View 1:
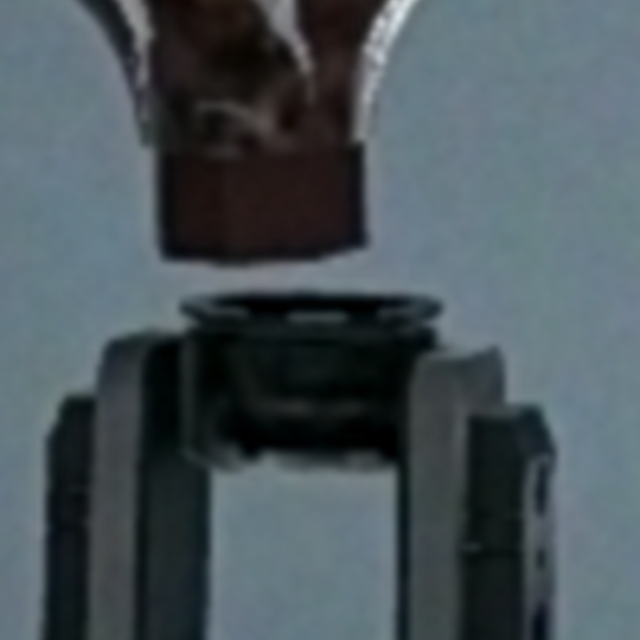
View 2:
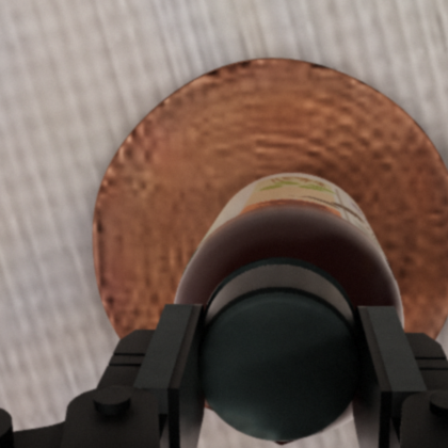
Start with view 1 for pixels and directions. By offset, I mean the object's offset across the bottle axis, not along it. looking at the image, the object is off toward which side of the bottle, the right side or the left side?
the right side

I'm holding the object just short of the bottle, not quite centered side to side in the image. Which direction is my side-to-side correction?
Leftward.

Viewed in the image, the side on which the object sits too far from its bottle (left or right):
Right

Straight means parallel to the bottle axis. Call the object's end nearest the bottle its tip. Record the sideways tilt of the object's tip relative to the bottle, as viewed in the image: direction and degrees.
Right, 3°

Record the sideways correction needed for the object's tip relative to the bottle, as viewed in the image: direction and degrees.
Left, 3°

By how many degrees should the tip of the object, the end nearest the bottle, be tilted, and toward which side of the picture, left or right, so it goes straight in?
3° to the left

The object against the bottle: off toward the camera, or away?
away

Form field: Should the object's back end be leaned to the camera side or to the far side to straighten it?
The back end should be leaned 6° to the far side.

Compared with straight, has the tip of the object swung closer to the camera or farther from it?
farther

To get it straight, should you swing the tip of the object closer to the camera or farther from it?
closer
